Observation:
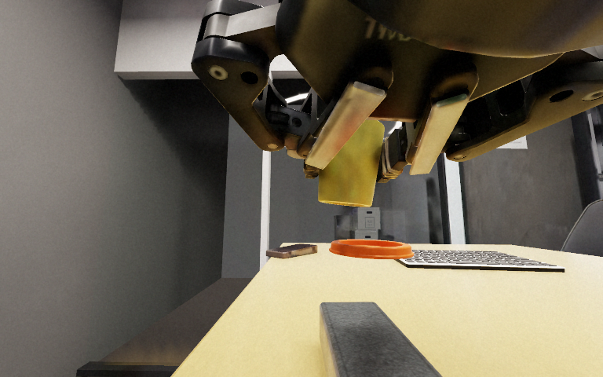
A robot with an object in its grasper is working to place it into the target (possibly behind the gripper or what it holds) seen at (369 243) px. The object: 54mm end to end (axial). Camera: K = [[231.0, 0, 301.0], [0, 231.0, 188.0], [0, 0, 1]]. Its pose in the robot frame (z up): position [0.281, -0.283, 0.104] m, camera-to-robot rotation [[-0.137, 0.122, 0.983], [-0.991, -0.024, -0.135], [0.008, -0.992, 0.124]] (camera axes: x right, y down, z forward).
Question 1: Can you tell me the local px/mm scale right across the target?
1.6
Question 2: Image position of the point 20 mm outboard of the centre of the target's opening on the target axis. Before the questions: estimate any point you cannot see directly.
(368, 212)
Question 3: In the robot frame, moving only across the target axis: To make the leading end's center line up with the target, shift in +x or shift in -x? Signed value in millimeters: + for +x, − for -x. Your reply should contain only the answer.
-7.4
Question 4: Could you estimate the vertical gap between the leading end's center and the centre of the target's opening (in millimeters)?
25.6 mm
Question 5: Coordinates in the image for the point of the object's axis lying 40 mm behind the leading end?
(349, 147)
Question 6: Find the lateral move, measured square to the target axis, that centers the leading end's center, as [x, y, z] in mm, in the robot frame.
[-7.4, -14.2, 0.0]
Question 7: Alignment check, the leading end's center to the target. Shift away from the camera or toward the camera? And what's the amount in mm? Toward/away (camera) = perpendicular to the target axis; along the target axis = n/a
Hard to tell from this view: probably between 13.0 mm toward and 10.0 mm away. A closer look or another angle would help.
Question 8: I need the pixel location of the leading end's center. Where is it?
(344, 204)
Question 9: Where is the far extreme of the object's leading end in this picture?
(345, 205)
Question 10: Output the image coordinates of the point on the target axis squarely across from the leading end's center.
(368, 203)
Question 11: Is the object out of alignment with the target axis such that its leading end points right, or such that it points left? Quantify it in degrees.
left, 6 degrees
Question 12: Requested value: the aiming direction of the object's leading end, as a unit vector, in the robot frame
[0.03, 0.10, -0.99]
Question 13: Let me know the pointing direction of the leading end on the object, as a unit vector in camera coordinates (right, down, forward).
[-0.11, 0.99, -0.11]
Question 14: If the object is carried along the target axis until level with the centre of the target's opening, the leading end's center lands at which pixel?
(344, 242)
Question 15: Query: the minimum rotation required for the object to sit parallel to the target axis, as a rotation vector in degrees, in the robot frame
[-6, 2, 0]
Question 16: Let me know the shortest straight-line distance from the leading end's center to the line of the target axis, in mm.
16.0 mm
